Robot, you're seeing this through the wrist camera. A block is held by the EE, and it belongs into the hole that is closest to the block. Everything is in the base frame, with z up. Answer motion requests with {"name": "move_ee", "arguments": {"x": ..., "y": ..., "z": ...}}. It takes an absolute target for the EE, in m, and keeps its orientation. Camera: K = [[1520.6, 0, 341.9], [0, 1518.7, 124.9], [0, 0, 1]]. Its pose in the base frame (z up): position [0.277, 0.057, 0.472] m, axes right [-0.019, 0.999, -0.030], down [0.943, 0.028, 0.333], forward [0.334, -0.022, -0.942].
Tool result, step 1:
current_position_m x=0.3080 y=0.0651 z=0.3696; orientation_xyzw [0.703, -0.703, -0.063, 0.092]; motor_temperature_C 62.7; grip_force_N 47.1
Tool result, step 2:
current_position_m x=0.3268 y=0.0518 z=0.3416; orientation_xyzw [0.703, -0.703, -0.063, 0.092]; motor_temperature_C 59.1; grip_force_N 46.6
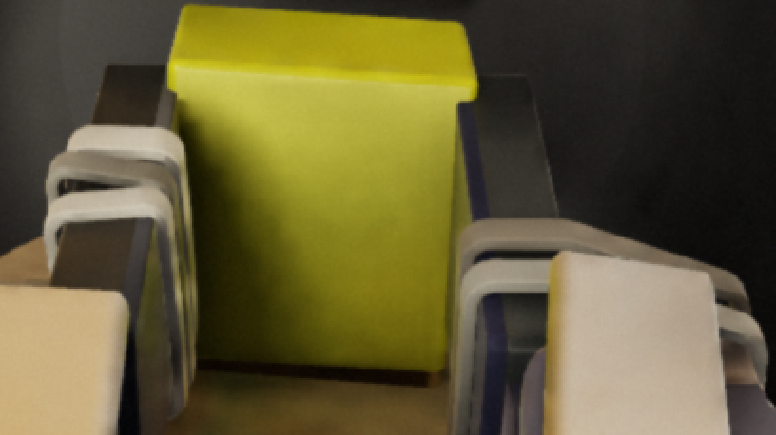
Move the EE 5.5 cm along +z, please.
{"name": "move_ee", "arguments": {"x": 0.3268, "y": 0.0518, "z": 0.3966}}
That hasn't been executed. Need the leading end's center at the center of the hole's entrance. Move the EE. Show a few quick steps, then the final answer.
Now at x=0.3268 y=0.0518 z=0.3416
Move by x=0.0022 y=-0.0003 z=-0.0015
x: 0.3268 + 0.0022 = 0.3290
y: 0.0518 - 0.0003 = 0.0515
z: 0.3416 - 0.0015 = 0.3401
So: {"name": "move_ee", "arguments": {"x": 0.3290, "y": 0.0515, "z": 0.3401}}
